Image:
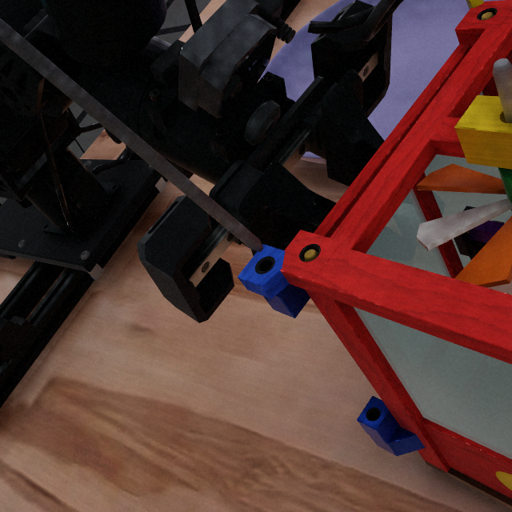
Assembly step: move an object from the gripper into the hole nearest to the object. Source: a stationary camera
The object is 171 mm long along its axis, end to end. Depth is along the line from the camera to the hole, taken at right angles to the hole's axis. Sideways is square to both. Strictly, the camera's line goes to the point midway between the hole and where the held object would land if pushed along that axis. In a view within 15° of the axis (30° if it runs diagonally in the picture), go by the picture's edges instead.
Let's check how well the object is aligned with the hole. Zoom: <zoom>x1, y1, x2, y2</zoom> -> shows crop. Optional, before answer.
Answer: <zoom>200, 180, 320, 300</zoom>
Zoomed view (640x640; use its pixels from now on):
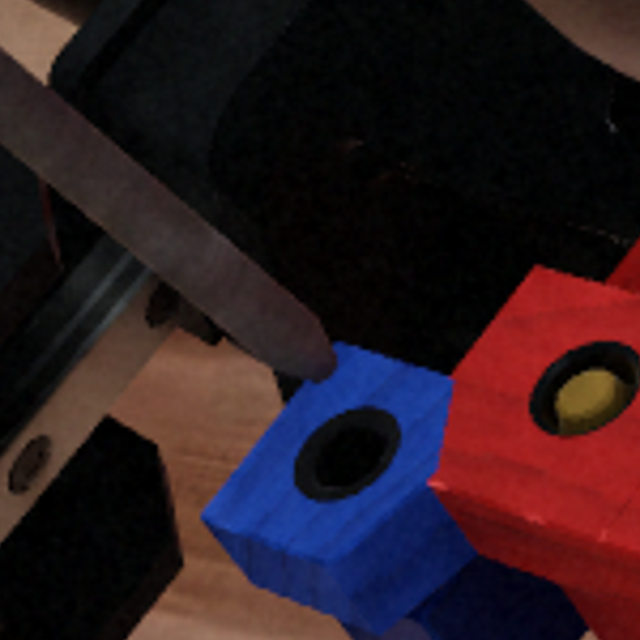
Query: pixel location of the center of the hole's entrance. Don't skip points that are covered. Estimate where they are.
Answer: (346, 454)
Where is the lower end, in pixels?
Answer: (328, 371)
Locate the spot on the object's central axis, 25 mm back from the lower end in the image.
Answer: (62, 146)
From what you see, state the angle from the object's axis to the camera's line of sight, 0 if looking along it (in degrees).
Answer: 59°
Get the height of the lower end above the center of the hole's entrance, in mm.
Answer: 4.8 mm
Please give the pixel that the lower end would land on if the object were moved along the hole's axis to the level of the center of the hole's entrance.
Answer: (361, 417)
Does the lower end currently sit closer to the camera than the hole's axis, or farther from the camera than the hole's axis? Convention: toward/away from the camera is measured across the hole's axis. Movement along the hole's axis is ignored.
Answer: Farther
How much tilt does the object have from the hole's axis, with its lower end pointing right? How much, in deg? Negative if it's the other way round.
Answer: 12
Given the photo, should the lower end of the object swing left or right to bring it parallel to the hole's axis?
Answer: Left
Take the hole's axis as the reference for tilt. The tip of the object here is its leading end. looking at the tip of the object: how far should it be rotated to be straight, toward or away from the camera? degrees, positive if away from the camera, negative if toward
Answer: +8°
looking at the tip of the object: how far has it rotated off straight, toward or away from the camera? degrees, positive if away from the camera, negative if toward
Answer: -8°
